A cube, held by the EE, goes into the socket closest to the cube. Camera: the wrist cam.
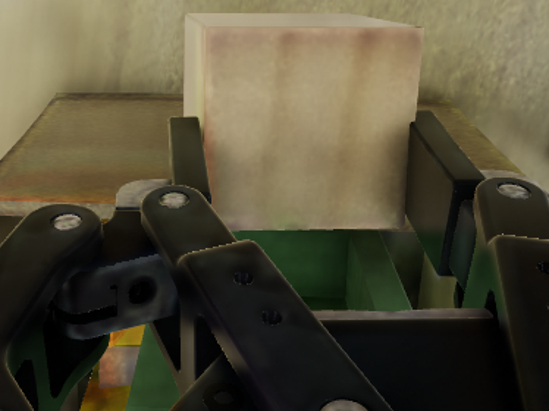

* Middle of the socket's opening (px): [277, 269]
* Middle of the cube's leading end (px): [280, 196]
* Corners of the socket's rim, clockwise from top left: [199, 228], [350, 233], [379, 322], [187, 313]
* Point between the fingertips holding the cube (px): [296, 144]
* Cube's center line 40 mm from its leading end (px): [287, 44]
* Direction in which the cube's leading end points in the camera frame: [0.00, 0.97, 0.26]
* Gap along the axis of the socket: 27.7 mm
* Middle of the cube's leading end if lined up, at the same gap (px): [281, 181]
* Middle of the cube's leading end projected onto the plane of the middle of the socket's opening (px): [276, 289]
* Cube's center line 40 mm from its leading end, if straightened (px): [287, 46]

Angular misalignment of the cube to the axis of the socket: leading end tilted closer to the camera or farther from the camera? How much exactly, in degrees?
Closer, 5°

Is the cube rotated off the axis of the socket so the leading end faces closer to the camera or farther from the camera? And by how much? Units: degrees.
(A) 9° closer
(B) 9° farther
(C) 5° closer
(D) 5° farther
C

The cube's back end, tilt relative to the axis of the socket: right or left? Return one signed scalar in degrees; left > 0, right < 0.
0

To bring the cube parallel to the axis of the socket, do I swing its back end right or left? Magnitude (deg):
0°

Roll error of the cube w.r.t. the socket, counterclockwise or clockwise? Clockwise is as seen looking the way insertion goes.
Counterclockwise

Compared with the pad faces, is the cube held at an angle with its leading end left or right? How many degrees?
Left, 2°

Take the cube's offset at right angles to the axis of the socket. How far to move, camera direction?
11.7 mm away from the camera.

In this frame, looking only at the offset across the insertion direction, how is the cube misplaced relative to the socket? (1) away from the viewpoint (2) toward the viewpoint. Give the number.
2
